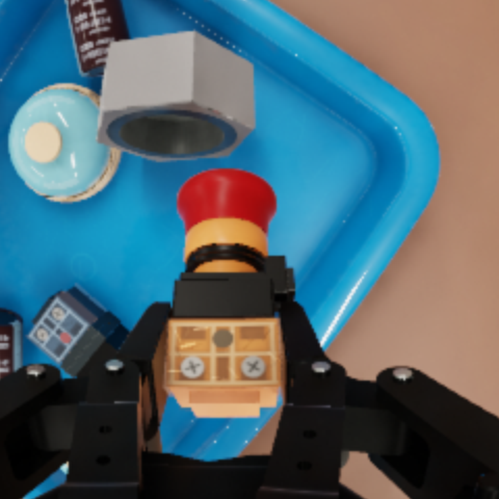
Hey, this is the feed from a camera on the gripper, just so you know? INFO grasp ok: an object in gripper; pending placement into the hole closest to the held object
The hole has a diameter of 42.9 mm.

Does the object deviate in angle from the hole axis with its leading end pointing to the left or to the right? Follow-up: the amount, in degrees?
2° right
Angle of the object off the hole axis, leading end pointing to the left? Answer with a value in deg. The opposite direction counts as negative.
-2
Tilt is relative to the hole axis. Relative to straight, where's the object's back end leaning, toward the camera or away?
It's leaning toward the camera.
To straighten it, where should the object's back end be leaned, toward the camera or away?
It should be leaned away from the camera.
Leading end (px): [226, 195]
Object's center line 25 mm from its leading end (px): [226, 251]
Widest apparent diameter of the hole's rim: 105 px
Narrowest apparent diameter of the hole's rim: 39 px
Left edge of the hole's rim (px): [119, 135]
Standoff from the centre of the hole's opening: 25.0 mm
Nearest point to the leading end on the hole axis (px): [169, 196]
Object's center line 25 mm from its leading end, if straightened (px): [227, 259]
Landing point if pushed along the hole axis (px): [226, 135]
